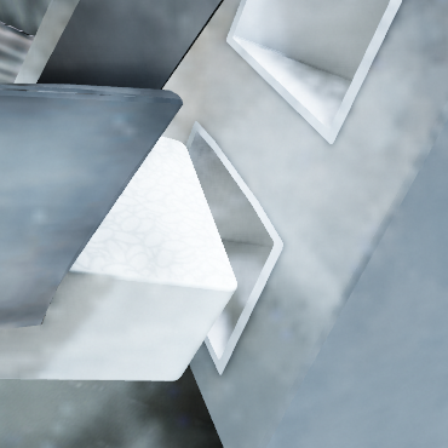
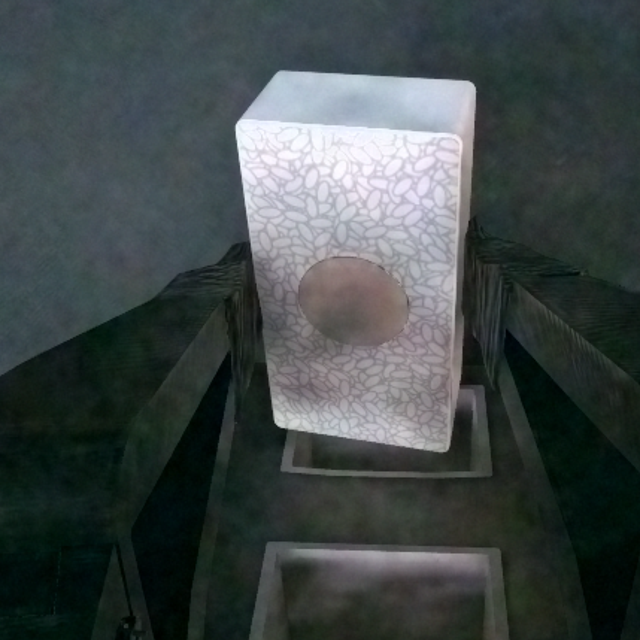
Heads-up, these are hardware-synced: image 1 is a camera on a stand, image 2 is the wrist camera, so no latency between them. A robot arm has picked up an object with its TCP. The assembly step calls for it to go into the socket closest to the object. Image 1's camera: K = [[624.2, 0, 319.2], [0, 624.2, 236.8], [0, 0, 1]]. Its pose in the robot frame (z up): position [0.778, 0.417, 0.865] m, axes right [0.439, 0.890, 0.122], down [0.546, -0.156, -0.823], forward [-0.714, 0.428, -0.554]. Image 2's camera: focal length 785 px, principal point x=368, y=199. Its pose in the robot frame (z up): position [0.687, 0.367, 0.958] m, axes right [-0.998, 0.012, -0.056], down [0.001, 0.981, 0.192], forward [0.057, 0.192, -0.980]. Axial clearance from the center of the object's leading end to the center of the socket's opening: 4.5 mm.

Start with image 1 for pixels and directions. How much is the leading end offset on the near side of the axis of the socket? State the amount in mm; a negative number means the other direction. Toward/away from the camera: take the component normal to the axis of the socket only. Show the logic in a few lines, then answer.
Image 1: leading end at x=184, y=254, socket at x=207, y=234
Image 2: leading end at x=370, y=403, socket at x=387, y=427
Let g be the gap along the axis, d the offset away from image 1's camera, and s the offset downward in image 1
s ≈ 3.9 mm
In image 1 it looks 3.2 mm out along the axis: 0.9 g + 0.44 d - 0.01 s = 3.2
In image 2 it looks -3.4 mm across the axis (right is positive): 0.88 d - 0.47 s = -3.4
Solving: g = 4.5 mm, d = -1.8 mm
Final answer: 1.8
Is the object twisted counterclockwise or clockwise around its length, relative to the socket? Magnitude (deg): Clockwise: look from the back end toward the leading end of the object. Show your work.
Across its leading end, its midline runs from x=161, y=296 to x=210, y=207
Matched to the socket, that would run from x=163, y=303 to x=208, y=201
So it's rolled about 9° clockwise
Final answer: Clockwise, 9°
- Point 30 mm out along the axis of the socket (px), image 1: x=19, y=206
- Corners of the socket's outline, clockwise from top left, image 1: x=197, y=127, x=276, y=239, x=219, y=360, x=158, y=230
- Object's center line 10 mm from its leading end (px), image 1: x=126, y=245
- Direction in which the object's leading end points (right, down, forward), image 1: [0.79, 0.15, 0.60]
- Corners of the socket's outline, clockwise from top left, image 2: x=305, y=386, x=474, y=389, x=481, y=473, x=291, y=469
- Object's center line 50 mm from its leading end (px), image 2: x=362, y=203
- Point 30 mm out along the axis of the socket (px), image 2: x=384, y=316
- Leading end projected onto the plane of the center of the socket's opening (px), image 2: x=371, y=418
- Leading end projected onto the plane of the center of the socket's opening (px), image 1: x=209, y=257
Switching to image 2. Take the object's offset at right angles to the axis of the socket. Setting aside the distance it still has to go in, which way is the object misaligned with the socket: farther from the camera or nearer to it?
Farther
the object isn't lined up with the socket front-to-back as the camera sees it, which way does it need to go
forward, toward the camera
